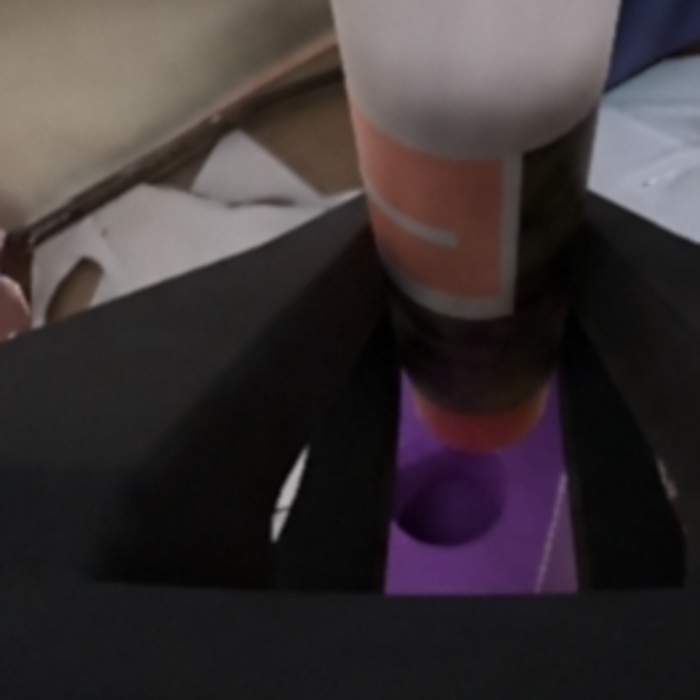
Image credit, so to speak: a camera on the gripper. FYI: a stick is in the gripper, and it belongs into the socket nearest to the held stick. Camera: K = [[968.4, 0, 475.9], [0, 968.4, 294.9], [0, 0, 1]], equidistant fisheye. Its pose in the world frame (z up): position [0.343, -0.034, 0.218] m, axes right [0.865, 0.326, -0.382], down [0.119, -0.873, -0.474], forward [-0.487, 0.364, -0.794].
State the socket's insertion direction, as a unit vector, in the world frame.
[-0.34, -0.15, -0.93]

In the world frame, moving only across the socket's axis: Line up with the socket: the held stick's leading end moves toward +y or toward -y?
-y

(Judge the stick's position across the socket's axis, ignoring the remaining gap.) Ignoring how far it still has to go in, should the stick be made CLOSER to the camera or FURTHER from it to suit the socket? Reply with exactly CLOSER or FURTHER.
CLOSER

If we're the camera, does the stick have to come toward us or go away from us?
toward us

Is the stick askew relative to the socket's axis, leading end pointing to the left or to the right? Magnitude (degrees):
0°

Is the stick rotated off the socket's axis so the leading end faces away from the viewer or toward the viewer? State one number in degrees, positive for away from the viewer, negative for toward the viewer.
4

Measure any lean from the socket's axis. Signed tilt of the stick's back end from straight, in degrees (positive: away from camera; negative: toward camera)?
-4°

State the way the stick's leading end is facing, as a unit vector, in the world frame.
[-0.37, -0.08, -0.93]

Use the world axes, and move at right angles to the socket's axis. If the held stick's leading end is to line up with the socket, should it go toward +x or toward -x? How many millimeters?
-x, 4 mm

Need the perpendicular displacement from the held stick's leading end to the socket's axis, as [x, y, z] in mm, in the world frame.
[-4.0, -3.9, 2.0]
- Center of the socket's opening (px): (445, 487)
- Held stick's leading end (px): (479, 391)
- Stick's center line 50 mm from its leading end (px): (477, 153)
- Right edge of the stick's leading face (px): (547, 385)
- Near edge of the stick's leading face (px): (485, 455)
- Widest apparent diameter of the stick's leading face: 135 px
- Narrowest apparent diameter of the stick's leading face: 125 px
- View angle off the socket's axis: 21°
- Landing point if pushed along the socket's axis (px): (482, 473)
